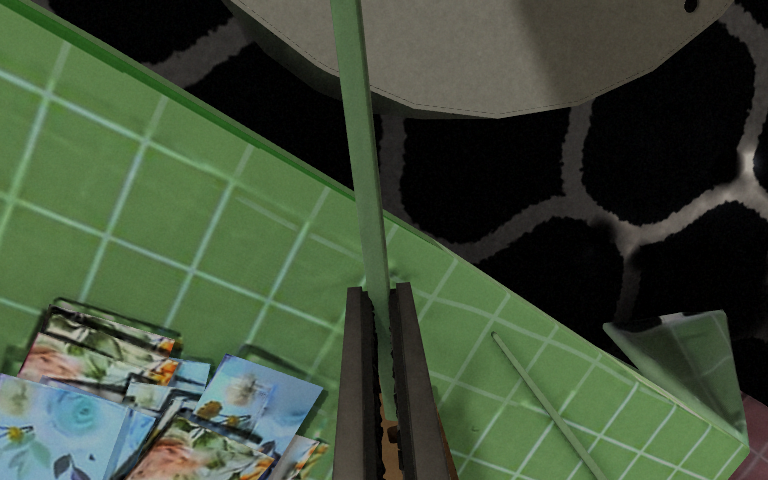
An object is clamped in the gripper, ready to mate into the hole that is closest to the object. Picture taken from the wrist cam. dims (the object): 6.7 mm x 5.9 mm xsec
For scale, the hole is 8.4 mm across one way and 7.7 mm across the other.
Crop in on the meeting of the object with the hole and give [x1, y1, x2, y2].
[340, 370, 450, 480]
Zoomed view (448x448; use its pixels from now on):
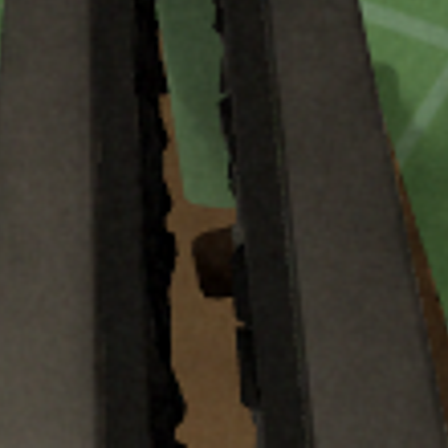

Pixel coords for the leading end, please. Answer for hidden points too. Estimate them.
(218, 181)

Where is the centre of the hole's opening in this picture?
(230, 260)

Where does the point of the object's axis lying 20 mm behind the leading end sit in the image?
(207, 91)

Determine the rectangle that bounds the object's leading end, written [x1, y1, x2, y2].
[181, 149, 254, 215]

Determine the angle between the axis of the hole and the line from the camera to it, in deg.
18.7

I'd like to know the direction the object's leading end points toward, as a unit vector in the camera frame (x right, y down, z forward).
[0.06, 0.71, 0.70]

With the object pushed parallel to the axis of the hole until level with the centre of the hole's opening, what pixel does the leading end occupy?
(227, 286)

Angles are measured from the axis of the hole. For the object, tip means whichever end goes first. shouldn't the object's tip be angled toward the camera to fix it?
no

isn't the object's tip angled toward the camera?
yes

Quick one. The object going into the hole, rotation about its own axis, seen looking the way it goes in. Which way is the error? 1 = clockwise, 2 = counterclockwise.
1

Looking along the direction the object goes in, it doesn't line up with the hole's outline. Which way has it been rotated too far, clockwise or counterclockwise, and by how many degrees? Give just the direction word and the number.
clockwise 20.4

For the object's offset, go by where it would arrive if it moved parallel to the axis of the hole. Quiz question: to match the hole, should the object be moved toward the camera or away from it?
Away from it

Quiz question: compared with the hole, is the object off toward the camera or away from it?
Toward it

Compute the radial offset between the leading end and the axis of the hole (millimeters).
2.8
